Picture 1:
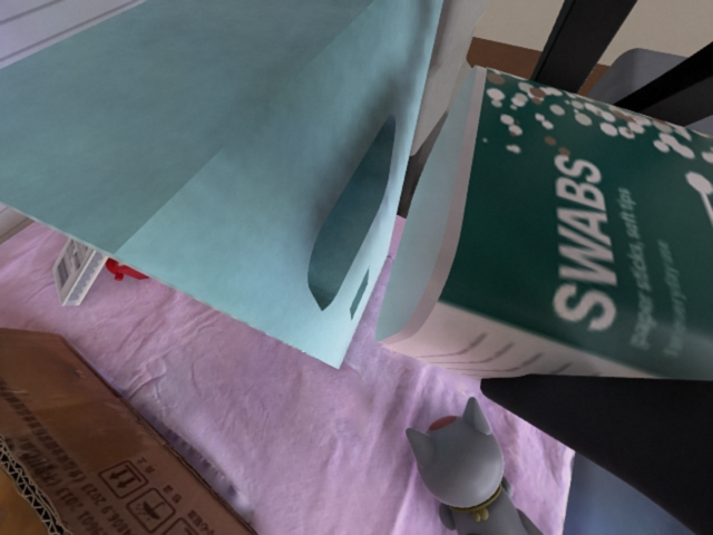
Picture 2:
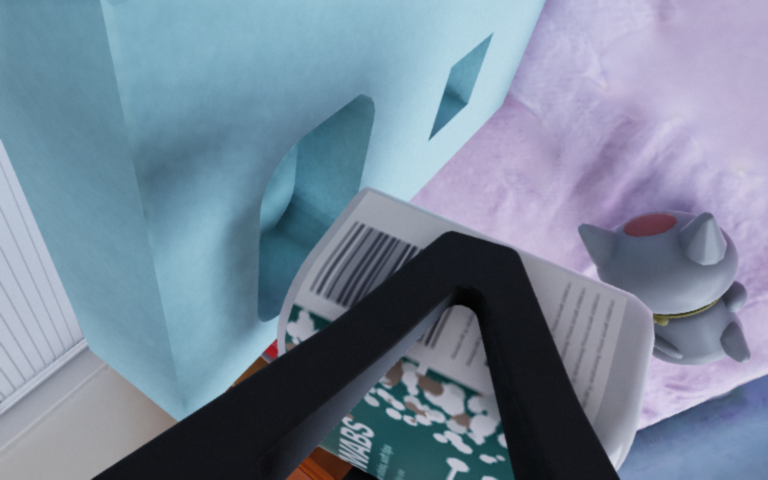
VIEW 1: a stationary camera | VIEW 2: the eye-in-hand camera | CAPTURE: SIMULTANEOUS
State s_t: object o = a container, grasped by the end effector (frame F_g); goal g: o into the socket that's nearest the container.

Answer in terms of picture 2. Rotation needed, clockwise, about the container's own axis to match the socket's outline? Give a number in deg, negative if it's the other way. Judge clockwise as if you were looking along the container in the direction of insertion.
1

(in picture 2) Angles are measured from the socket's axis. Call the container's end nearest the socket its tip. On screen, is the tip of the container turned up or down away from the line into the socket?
down

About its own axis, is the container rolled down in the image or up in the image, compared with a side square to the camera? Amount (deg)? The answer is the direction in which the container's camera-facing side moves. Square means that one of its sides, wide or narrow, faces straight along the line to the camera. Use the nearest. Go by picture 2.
Up, 31°

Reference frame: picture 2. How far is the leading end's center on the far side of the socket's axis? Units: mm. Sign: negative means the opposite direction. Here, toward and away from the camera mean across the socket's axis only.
-4.5

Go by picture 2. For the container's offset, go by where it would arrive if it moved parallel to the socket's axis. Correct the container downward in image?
No
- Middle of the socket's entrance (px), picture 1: [360, 215]
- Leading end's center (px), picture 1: [419, 210]
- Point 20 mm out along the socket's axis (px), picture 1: [417, 235]
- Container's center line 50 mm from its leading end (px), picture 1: [622, 278]
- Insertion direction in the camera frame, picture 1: [-0.92, -0.35, 0.19]
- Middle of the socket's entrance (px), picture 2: [314, 218]
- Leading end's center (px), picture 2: [328, 315]
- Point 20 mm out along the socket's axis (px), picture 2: [380, 260]
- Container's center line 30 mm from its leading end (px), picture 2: [447, 371]
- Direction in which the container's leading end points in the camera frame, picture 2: [-0.89, -0.39, 0.23]
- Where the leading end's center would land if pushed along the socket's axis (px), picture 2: [268, 273]
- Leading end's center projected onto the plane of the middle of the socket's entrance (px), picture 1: [351, 189]

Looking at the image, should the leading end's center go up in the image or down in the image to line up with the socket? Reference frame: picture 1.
Down

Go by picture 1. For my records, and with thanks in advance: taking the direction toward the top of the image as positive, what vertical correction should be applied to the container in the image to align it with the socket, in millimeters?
-6.3 mm
